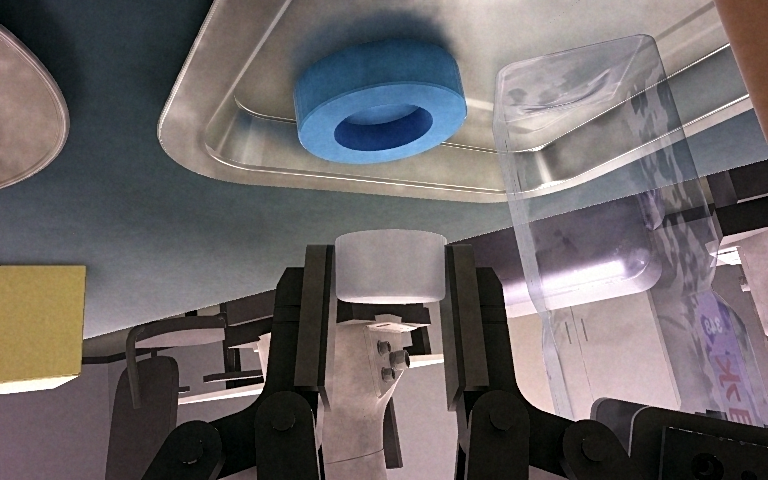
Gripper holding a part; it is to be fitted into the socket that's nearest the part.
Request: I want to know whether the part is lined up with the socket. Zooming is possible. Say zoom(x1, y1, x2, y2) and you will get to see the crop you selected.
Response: zoom(140, 0, 560, 420)
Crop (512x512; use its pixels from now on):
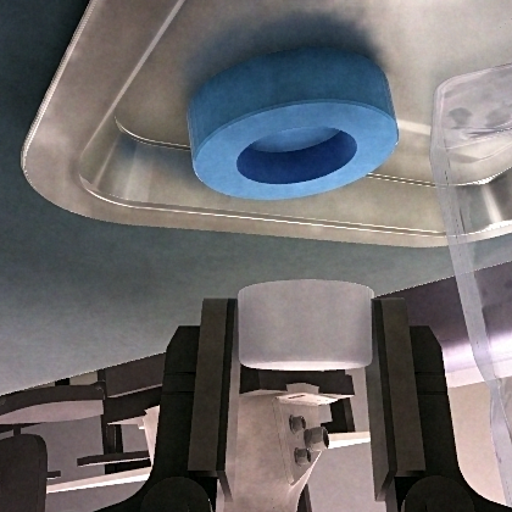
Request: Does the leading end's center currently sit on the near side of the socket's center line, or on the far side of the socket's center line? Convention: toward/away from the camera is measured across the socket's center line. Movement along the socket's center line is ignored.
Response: Near side
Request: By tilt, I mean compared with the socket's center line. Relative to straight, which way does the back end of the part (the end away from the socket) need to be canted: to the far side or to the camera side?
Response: Camera side
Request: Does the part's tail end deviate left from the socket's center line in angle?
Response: Yes
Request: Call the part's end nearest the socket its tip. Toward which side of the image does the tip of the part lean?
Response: Right
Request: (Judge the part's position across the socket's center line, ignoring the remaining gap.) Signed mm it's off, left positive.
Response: 3.1 mm
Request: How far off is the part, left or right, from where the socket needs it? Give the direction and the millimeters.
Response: 3.1 mm left
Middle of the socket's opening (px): (296, 157)
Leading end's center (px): (305, 292)
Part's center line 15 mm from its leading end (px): (306, 361)
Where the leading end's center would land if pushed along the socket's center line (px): (280, 137)
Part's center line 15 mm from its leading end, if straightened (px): (317, 360)
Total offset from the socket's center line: 12.5 mm
